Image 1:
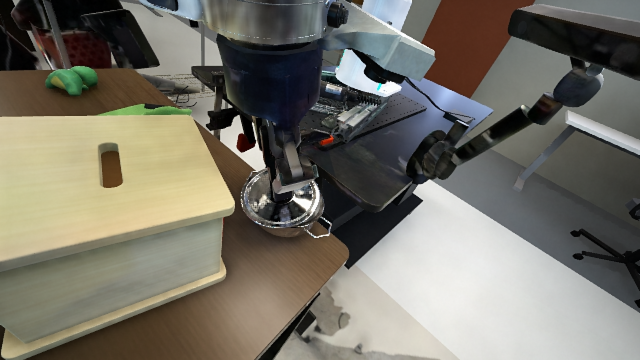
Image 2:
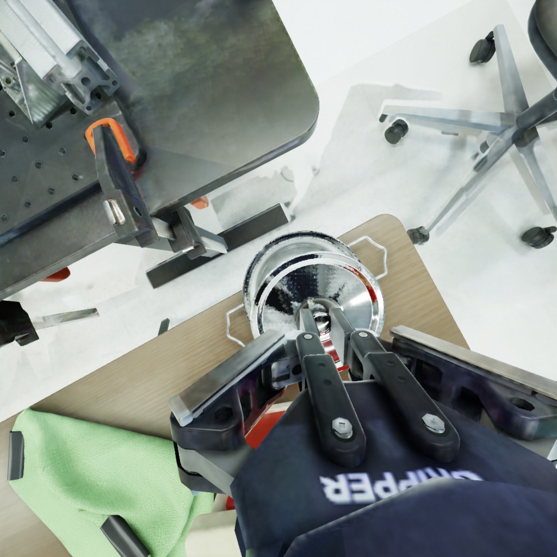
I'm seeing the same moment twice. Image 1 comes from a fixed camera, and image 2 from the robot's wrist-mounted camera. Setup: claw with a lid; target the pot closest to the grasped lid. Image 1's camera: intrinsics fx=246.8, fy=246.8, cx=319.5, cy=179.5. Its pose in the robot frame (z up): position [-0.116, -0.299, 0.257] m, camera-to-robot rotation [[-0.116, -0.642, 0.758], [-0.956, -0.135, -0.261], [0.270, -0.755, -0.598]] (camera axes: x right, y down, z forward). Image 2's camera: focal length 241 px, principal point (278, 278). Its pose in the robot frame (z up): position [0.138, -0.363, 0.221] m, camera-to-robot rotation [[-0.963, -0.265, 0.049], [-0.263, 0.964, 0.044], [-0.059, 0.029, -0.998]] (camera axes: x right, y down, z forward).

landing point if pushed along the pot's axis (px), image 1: (279, 203)
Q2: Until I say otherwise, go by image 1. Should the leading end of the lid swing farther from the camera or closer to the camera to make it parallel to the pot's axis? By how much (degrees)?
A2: closer, 11°
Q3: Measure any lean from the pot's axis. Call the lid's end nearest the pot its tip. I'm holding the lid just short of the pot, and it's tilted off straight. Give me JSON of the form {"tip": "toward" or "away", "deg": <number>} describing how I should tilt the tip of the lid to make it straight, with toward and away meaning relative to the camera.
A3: {"tip": "toward", "deg": 11}
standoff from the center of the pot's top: 15 mm
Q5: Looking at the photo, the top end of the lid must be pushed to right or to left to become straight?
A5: right
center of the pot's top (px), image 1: (288, 197)
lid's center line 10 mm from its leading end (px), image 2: (320, 323)
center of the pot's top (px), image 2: (304, 294)
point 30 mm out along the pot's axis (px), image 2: (307, 298)
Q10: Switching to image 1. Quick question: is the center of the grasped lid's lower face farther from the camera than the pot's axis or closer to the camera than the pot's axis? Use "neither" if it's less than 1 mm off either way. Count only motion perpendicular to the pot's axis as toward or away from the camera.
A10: closer
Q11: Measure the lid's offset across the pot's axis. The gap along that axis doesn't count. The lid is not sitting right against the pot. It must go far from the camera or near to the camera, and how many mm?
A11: Far from the camera, by 14 mm.
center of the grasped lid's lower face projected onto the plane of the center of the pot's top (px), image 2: (315, 313)
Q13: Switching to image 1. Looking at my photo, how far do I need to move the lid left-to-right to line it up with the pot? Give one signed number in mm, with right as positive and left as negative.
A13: +10 mm
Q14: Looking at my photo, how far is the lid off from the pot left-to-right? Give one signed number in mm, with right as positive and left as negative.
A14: -10 mm
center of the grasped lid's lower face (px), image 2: (317, 317)
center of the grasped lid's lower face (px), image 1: (281, 194)
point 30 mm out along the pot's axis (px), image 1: (293, 180)
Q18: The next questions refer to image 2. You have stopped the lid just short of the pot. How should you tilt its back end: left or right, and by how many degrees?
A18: Left, 5°
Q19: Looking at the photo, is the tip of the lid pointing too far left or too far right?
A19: It's pointing too far left.
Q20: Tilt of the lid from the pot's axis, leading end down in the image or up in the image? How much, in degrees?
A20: up, 14°
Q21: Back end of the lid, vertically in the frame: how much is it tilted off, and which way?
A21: 14°, down
